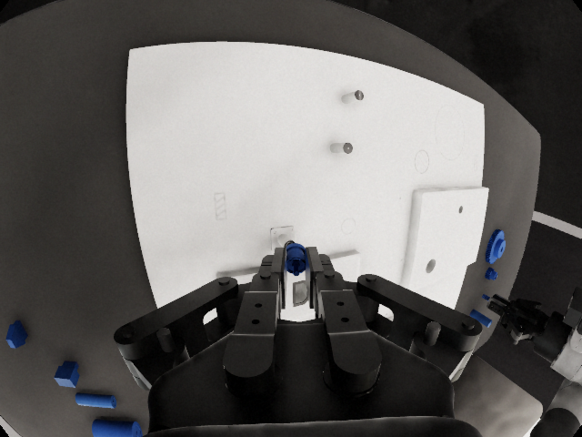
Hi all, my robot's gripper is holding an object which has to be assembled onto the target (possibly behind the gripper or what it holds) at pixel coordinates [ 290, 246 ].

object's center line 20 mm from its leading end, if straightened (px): [307, 264]
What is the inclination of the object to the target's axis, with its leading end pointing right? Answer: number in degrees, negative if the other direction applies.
19
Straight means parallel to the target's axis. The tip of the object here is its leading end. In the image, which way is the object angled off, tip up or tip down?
Tip up
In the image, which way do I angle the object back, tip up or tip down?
Tip down
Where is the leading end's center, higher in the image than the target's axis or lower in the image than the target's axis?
lower
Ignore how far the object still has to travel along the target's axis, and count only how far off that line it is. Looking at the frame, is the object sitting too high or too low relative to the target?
Too low
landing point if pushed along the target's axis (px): [293, 249]
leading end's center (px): [295, 251]
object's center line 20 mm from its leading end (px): [295, 271]
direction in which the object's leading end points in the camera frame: [-0.01, -0.48, 0.88]
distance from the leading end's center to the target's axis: 3.1 mm
